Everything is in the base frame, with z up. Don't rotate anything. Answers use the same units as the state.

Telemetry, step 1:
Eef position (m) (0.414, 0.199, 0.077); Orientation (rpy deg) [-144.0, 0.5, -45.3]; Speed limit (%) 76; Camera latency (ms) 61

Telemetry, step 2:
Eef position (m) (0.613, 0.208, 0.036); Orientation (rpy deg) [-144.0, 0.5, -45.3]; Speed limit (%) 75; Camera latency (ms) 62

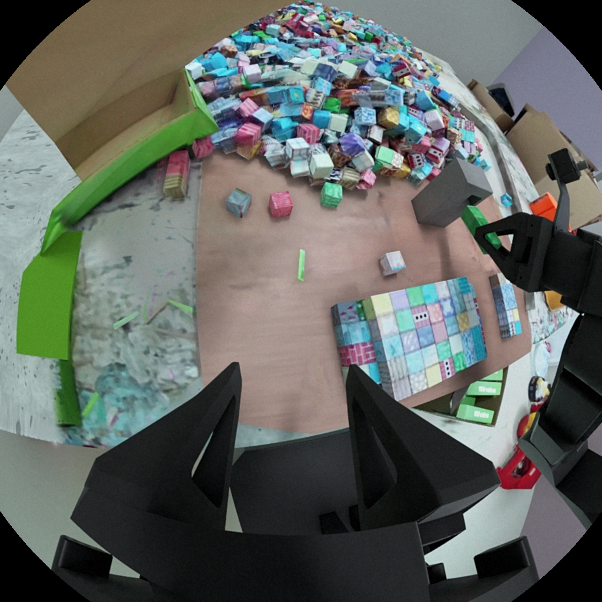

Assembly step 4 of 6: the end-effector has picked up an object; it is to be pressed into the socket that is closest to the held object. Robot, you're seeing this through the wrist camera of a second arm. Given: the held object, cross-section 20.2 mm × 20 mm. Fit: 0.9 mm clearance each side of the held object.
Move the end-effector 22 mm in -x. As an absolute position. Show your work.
Now at (0.613, 0.208, 0.036)
Move by (-0.022, 0.000, 0.000)
x: 0.613 - 0.022 = 0.591
y: 0.208 + 0.000 = 0.208
z: 0.036 + 0.000 = 0.036
So: (0.591, 0.208, 0.036)

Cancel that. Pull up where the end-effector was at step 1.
(0.414, 0.199, 0.077)
